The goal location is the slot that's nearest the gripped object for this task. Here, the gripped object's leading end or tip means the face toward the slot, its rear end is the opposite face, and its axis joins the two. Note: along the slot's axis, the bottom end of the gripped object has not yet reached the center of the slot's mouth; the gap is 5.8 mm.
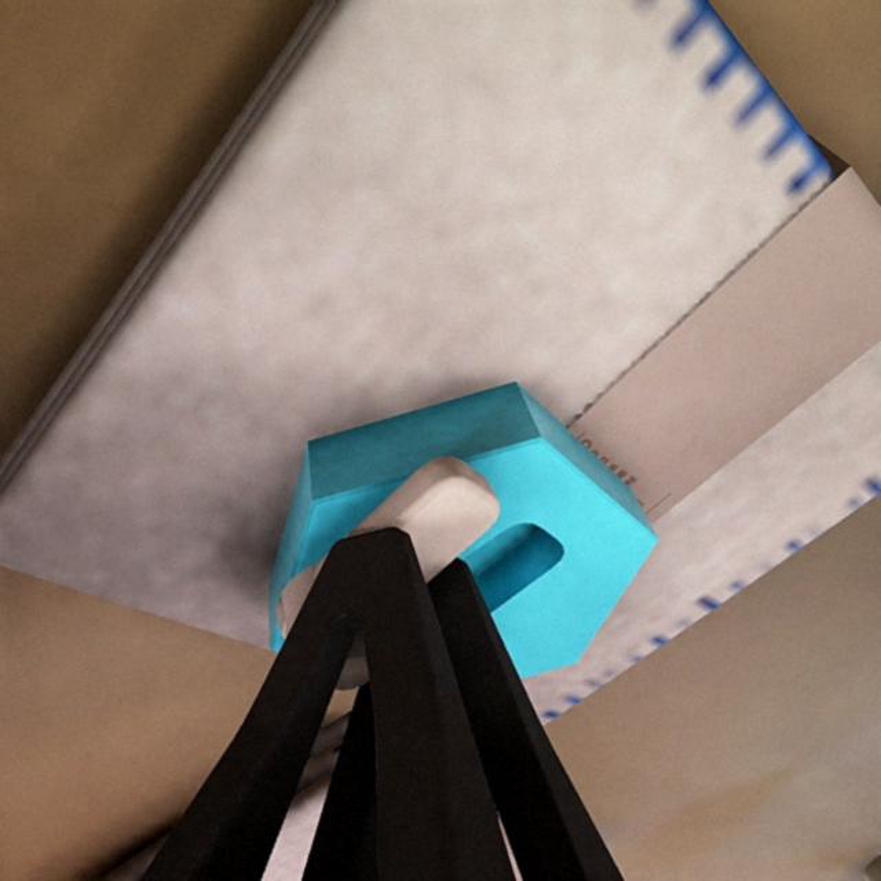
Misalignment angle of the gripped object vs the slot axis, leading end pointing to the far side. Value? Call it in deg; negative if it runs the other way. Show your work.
If it were straight, the gripped object would be seen about 47° from end-on
It's seen about 48° from end-on
Its rear end leans 48 - 47 = 1° to the far side, so its leading end points to the near side
Answer: -1

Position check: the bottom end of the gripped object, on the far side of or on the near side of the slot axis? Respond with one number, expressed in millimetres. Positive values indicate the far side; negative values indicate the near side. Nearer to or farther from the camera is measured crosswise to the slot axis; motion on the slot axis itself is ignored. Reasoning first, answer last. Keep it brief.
Leading end at [379, 545], slot at [464, 595]
Gap along the axis ≈ 5.8 mm
Pushed straight in, it lands at [375, 522]
Its miss has a component of 90.4 px to the near side
Scale that way ≈ 3.29 px/mm
Offset = 90.4 / 3.29 = 27.5 mm
Answer: -27.5
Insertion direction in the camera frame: [-0.18, -0.62, 0.77]
